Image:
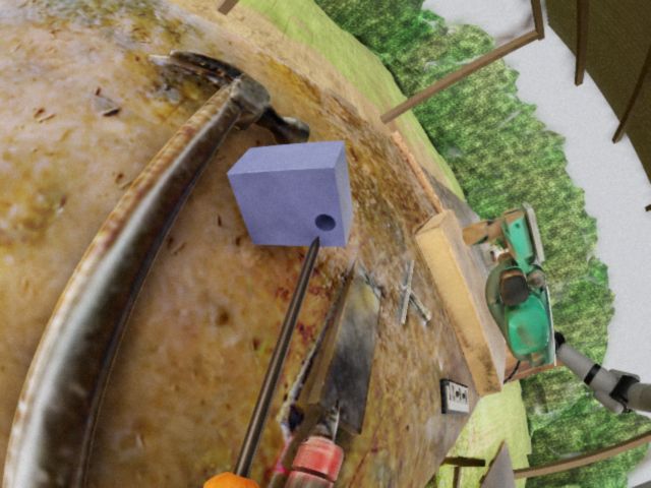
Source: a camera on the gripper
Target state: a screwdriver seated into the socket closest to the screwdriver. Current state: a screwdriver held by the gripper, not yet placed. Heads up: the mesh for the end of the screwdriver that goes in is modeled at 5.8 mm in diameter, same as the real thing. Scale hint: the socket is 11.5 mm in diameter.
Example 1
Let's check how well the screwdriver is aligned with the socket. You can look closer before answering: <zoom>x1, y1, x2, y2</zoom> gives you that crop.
<zoom>260, 170, 370, 280</zoom>
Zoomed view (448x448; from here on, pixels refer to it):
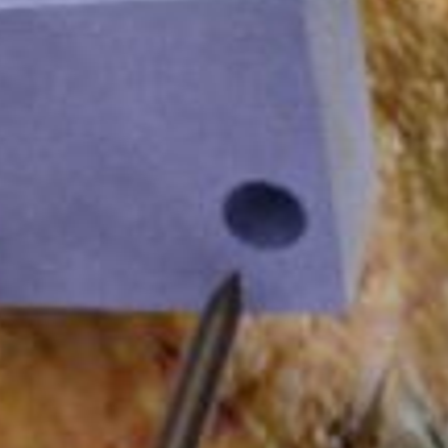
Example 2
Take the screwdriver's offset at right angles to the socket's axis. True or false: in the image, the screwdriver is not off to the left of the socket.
False
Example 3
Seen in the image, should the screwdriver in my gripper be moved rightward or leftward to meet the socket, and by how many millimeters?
Rightward, 1.1 mm
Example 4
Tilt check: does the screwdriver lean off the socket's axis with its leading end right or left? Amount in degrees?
left, 0.2°
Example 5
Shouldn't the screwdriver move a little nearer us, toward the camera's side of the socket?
Yes
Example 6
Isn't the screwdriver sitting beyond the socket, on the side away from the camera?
Yes
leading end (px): (236, 273)
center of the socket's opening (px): (264, 216)
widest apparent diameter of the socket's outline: 86 px
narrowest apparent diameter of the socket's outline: 66 px
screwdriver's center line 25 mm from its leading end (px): (192, 405)
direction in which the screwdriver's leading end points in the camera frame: [0.20, -0.67, 0.72]
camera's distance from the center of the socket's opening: 16.3 cm
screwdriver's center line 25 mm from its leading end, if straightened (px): (191, 406)
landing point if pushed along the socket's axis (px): (237, 270)
